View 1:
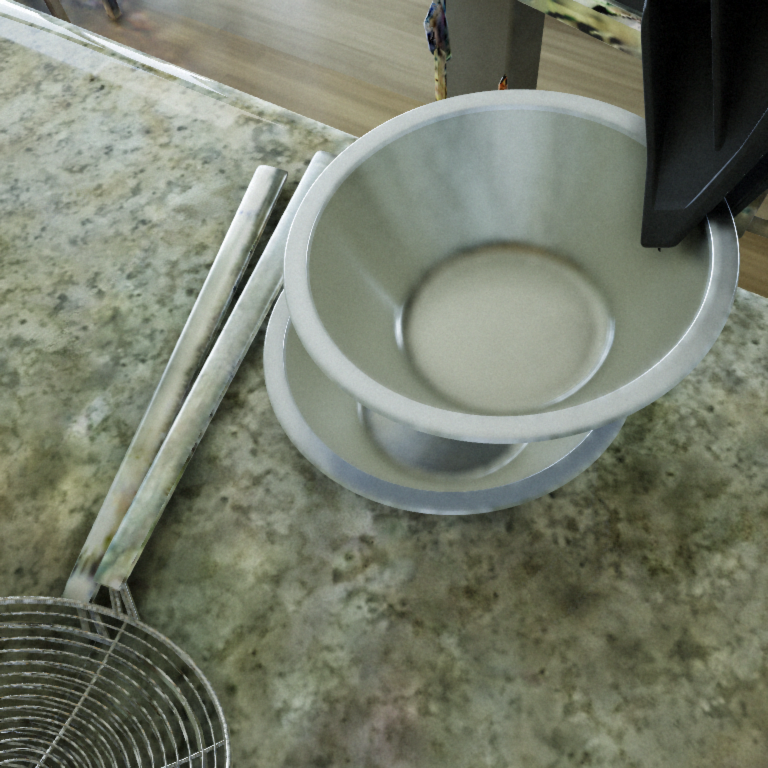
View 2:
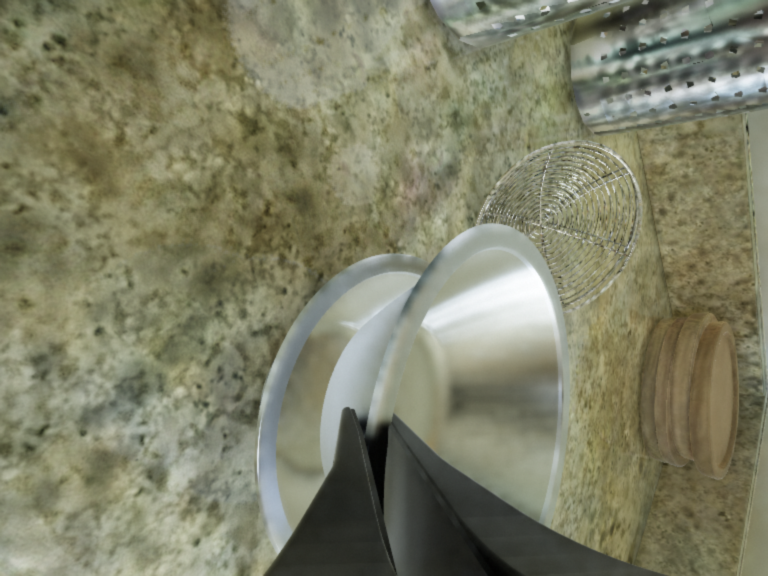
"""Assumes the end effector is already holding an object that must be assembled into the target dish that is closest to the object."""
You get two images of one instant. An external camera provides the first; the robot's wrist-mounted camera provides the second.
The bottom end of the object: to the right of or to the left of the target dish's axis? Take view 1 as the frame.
right
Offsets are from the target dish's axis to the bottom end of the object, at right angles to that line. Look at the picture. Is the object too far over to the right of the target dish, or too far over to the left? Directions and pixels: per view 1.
right
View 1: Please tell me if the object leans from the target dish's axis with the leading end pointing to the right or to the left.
right
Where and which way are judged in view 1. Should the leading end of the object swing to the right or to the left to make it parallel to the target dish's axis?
left
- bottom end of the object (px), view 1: [503, 327]
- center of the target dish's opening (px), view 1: [448, 338]
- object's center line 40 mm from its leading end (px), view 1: [501, 257]
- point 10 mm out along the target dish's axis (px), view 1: [448, 322]
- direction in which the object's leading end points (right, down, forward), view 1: [0.13, 0.51, 0.85]
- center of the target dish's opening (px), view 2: [398, 418]
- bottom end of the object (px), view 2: [385, 410]
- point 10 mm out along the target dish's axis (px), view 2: [416, 423]
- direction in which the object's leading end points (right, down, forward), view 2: [-0.79, -0.03, 0.61]
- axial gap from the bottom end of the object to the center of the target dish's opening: 9 mm
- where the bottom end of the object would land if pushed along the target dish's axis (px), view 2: [369, 406]
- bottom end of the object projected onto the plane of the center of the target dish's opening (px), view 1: [501, 341]
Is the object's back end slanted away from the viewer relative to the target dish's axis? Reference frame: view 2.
yes
